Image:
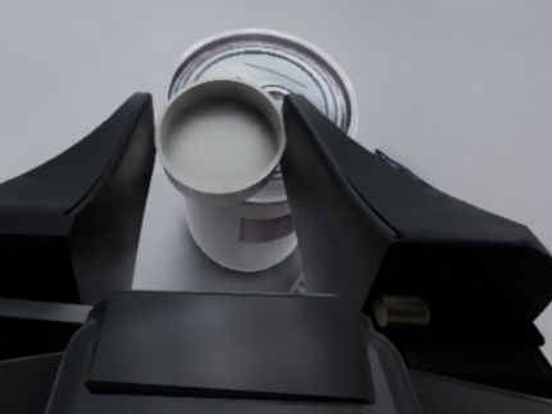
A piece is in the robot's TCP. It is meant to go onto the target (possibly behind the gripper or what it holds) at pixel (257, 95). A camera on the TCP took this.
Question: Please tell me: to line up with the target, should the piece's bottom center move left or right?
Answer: Right
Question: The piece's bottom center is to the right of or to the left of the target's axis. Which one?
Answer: Left
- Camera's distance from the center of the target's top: 14.2 cm
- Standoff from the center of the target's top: 8.3 mm
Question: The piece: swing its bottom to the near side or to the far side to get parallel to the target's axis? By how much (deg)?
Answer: 0°
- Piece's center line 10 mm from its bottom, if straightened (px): x=220, y=130
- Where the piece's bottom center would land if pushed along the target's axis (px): x=220, y=160
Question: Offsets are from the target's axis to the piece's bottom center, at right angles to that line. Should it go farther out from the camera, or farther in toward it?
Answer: Farther out from the camera, 28.3 mm.
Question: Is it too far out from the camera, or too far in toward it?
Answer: Too far in toward the camera, 28.3 mm.
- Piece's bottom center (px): x=220, y=147
